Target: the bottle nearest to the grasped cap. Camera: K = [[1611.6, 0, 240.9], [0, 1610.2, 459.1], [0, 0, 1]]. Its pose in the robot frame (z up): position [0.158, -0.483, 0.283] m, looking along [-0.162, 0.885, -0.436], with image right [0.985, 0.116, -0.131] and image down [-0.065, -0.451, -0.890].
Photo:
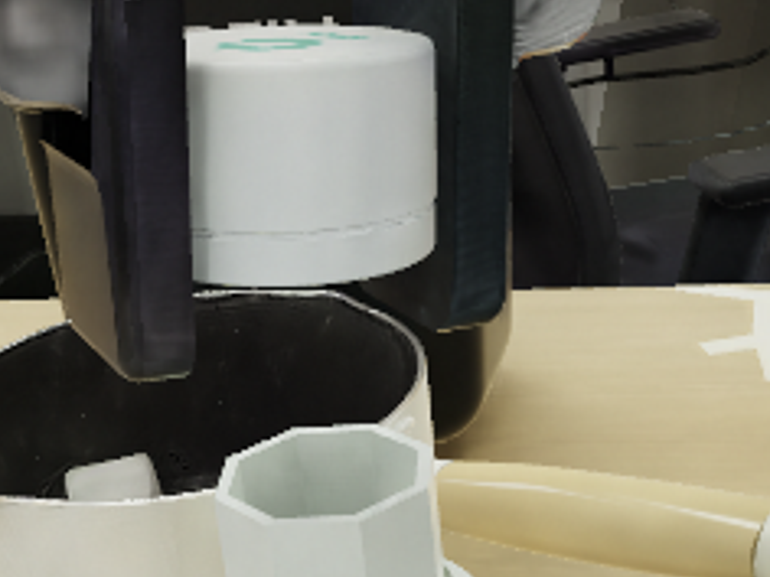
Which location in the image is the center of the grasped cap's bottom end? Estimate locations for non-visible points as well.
x=287, y=250

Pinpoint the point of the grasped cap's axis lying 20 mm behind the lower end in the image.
x=281, y=48

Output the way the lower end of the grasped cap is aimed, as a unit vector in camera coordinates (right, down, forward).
[0.04, 0.93, 0.36]

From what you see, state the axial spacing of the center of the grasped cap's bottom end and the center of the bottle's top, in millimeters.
25.5 mm

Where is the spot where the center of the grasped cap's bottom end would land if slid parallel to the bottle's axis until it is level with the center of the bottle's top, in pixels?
x=314, y=472

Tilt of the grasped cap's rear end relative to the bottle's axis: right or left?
right

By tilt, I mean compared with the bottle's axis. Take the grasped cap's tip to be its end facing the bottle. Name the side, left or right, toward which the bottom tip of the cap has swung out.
left

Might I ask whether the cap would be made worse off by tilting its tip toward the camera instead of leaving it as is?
Yes

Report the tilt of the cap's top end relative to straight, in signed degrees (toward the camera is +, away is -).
-5°

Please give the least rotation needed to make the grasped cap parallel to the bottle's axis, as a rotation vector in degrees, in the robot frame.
[6, -5, 0]

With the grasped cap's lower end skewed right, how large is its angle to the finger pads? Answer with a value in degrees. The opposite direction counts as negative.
0

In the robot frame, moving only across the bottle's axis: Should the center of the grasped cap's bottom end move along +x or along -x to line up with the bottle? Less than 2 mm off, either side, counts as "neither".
neither

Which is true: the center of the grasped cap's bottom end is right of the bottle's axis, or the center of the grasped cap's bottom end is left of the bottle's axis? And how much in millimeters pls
left, 0.9 mm

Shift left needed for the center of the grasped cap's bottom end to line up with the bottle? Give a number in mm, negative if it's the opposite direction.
-0.9

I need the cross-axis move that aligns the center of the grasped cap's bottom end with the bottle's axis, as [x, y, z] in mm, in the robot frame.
[0.9, 0.2, 0.0]

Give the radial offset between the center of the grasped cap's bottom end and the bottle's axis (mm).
0.9 mm
